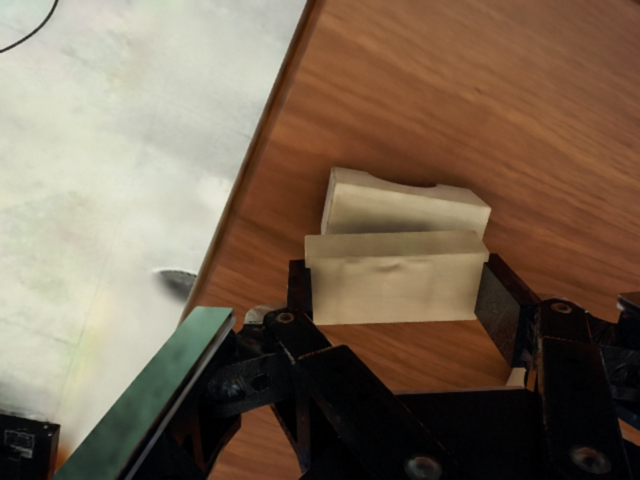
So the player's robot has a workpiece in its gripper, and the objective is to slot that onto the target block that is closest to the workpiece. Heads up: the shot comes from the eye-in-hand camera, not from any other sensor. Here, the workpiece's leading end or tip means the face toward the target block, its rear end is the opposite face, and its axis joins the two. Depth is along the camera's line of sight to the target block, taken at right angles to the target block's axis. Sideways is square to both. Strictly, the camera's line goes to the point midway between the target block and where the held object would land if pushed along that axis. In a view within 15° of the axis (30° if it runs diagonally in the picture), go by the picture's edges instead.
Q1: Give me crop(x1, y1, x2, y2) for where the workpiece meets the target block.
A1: crop(220, 90, 550, 420)
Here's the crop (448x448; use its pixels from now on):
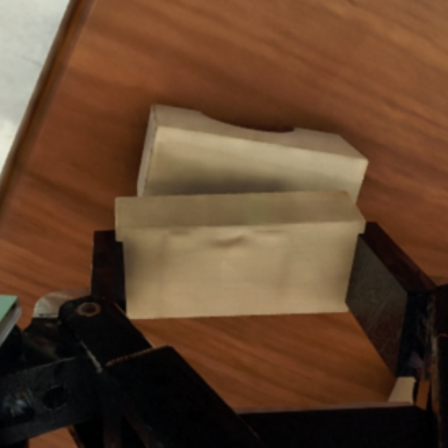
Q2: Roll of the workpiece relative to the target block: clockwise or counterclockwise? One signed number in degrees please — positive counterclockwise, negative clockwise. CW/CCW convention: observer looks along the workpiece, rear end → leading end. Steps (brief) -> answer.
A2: Across its leading end, its midline runs from (116, 241) to (339, 235)
Matched to the target block, that would run from (117, 224) to (334, 252)
So it's rolled about 11° counterclockwise
=> 11
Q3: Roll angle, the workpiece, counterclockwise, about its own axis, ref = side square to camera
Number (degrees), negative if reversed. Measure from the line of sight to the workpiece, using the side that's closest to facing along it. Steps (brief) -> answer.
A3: Across its leading end, its midline runs from (116, 241) to (339, 235)
Square to the camera, that would run from (121, 266) to (339, 209)
So it's rolled about 16° clockwise
=> -16
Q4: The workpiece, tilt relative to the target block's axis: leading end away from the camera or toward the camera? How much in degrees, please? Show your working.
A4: If it were straight, the workpiece would be seen about 26° from end-on
It's seen about 36° from end-on
Its rear end leans 36 - 26 = 10° away from the camera, so its leading end points toward the camera
=> toward, 10°
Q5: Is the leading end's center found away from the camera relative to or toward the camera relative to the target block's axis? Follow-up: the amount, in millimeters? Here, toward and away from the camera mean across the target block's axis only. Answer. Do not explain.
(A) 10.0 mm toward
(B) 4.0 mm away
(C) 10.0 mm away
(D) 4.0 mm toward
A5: B
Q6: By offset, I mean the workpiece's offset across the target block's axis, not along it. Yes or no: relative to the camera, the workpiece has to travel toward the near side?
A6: Yes
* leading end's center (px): (228, 238)
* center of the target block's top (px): (252, 189)
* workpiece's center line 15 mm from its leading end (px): (237, 272)
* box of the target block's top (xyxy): [137, 123, 371, 250]
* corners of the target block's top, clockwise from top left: (155, 123), (371, 158), (342, 250), (137, 219)
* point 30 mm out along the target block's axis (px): (275, 231)
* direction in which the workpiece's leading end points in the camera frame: [-0.03, -0.52, 0.86]
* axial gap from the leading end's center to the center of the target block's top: 14.5 mm
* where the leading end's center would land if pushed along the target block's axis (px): (220, 218)
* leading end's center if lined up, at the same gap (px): (262, 208)
